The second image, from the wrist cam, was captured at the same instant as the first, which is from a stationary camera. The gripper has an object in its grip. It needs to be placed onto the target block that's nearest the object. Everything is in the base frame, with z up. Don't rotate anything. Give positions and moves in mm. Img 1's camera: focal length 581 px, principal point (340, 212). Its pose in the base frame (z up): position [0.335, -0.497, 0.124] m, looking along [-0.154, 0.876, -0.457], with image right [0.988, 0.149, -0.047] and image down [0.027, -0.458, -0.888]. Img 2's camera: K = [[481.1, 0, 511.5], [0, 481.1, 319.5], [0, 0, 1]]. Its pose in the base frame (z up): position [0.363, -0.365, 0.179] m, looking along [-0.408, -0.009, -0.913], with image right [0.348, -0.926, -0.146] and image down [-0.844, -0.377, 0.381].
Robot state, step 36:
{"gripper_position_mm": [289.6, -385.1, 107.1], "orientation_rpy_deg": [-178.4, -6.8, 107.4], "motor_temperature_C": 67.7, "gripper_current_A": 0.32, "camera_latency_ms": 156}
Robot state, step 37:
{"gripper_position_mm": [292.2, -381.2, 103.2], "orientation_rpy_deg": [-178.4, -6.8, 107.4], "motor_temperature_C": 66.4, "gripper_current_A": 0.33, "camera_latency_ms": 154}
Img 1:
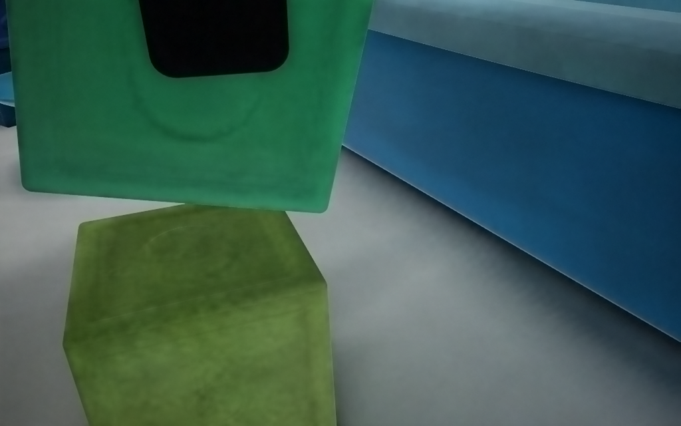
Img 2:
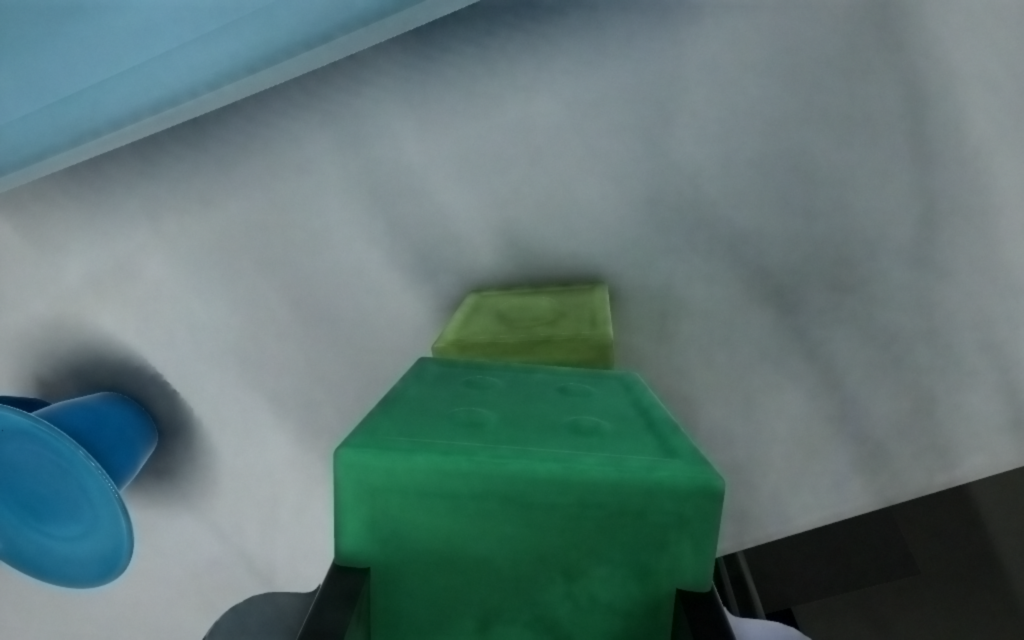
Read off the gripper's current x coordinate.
292.2 mm

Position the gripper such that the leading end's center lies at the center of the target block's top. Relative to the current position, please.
[-5.4, -0.3, -27.2]

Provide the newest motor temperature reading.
66.4 C
